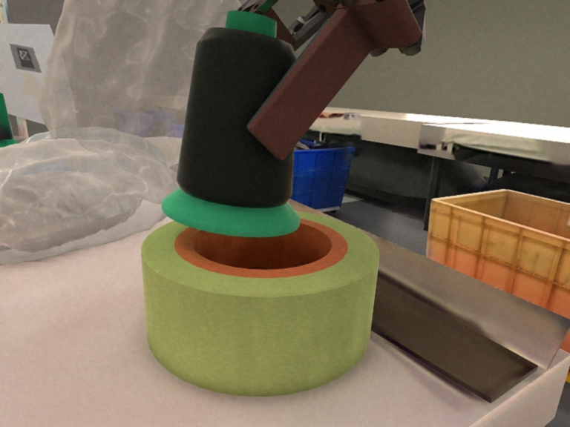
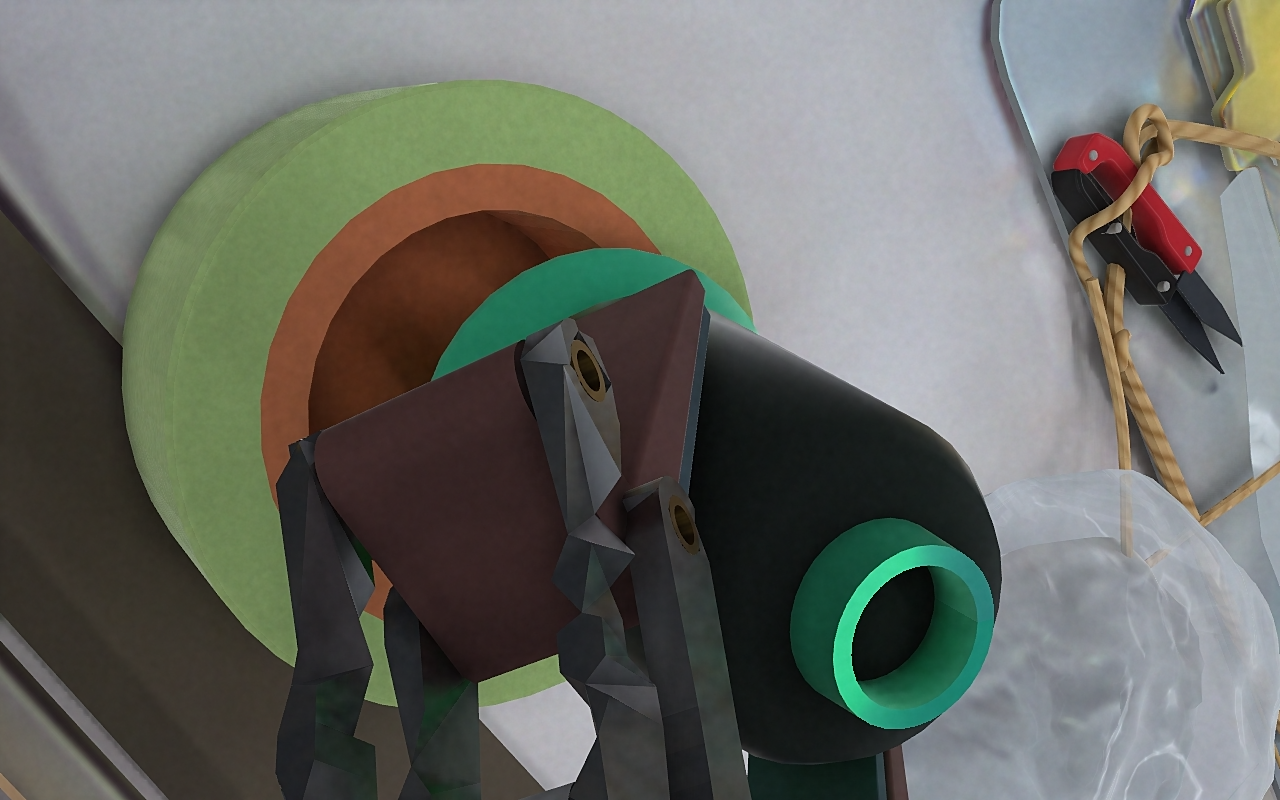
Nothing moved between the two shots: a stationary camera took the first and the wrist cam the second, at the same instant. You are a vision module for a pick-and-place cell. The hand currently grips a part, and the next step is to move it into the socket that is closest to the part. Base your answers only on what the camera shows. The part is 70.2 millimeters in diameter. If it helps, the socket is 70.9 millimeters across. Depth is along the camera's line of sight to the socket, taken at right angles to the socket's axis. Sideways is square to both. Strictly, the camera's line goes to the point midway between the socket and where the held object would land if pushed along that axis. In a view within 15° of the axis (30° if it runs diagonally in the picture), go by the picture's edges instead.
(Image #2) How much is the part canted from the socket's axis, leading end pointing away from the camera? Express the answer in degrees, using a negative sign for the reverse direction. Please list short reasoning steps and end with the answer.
Leading end at (604, 441)
50 mm back along its center line: (729, 522)
If it were straight, that would be at (765, 507)
The difference has a component of 26.1 px closer to the camera
At about 5.36 px/mm, that's 26.1 / 5.36 = 4.9 mm
Its back end leans asin(4.9 / 50) = 6° that way, so its leading end points farther from the camera
So: +6

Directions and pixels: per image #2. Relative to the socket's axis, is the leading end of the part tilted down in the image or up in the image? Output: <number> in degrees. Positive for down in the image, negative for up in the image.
-5

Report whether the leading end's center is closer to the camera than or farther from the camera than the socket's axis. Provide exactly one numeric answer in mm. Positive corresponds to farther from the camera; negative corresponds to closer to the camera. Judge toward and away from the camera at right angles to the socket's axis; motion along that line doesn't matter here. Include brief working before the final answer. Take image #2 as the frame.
Image #2: leading end at (604, 441), socket at (498, 406)
Image #1: leading end at (232, 213), socket at (262, 239)
Let g be the gap along the axis, d the offset away from image #2's camera, and s the offset downward in image #2
s ≈ -1.4 mm
In image #2 it looks 20.1 mm out along the axis: 0.44 g + 0.9 d + 0.01 s = 20.1
In image #1 it looks 13.0 mm out along the axis: 0.94 g + 0.16 d + 0.32 s = 13.0
Solving: g = 11.5 mm, d = 16.7 mm
So: +16.7

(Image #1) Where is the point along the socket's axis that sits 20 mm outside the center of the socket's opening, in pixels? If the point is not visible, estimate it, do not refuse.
(263, 201)

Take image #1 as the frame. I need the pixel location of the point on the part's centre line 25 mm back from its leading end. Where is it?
(239, 165)

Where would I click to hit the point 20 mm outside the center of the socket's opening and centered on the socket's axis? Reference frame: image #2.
(546, 426)

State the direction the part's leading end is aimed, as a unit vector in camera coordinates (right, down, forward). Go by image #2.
[-0.39, -0.21, 0.90]

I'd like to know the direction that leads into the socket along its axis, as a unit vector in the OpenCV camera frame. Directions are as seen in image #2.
[-0.50, -0.17, 0.85]

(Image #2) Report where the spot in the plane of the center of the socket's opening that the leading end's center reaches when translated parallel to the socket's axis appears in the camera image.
(575, 429)

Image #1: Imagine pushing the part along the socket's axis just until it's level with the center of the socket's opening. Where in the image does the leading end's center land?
(232, 234)
